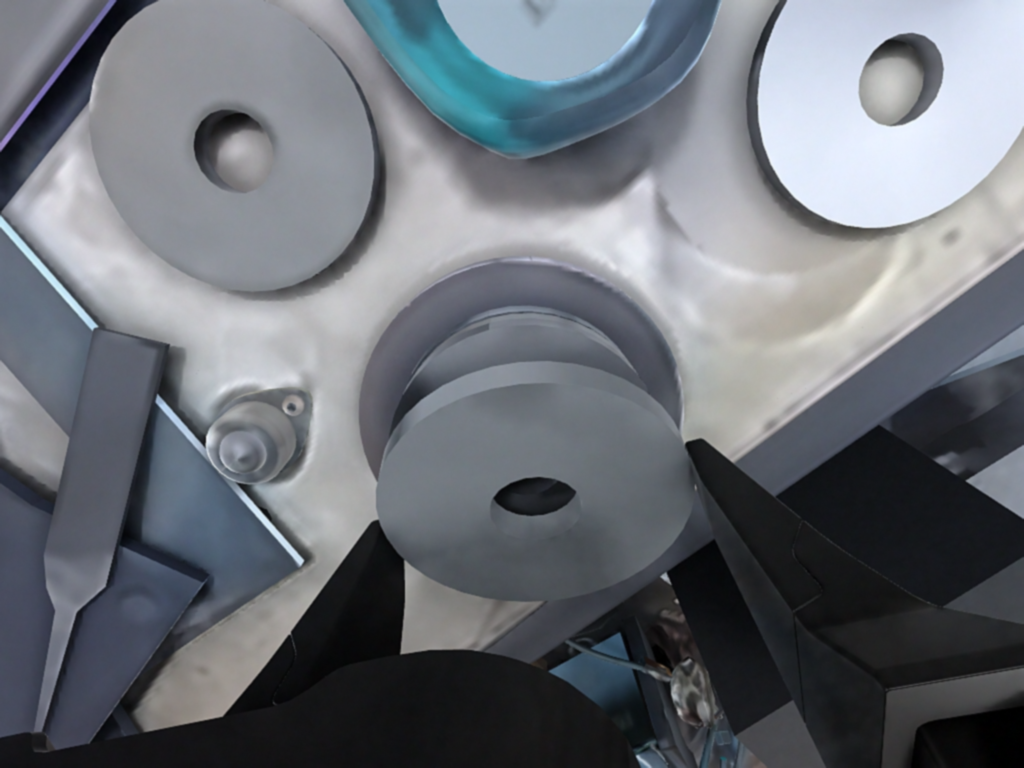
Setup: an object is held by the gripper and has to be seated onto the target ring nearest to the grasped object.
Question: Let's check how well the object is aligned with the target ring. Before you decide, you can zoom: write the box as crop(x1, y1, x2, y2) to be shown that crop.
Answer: crop(220, 168, 820, 768)
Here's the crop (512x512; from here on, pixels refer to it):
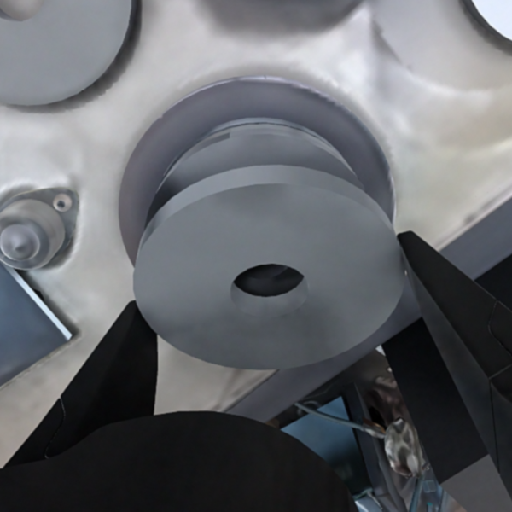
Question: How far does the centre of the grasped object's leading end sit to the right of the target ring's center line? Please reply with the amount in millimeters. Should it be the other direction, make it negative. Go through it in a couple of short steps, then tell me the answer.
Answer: Leading end at (267, 271), target ring at (261, 248)
Gap along the axis ≈ 15.1 mm
Pushed straight on, it lands at (265, 247)
Its miss has a component of 4.0 px to the right
Scale that way ≈ 3.17 px/mm
Offset = 4.0 / 3.17 = 1.3 mm
=> 1.3
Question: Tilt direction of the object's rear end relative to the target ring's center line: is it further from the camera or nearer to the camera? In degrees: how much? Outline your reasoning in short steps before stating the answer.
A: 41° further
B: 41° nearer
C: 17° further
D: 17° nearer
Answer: Leading end at (267, 271)
10 mm back along its center line: (270, 298)
If it were straight, that would be at (269, 289)
The difference has a component of 9.6 px further from the camera
At about 3.23 px/mm, that's 9.6 / 3.23 = 3.0 mm
Its rear end leans asin(3.0 / 10) = 17° that way, so its leading end points nearer to the camera
=> C
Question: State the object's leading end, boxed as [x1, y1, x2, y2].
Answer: [137, 165, 396, 349]
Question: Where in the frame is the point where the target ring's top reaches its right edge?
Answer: (379, 237)
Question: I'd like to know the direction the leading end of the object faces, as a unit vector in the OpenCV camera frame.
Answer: [-0.03, -0.60, 0.80]
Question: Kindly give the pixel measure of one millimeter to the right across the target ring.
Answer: 3.2
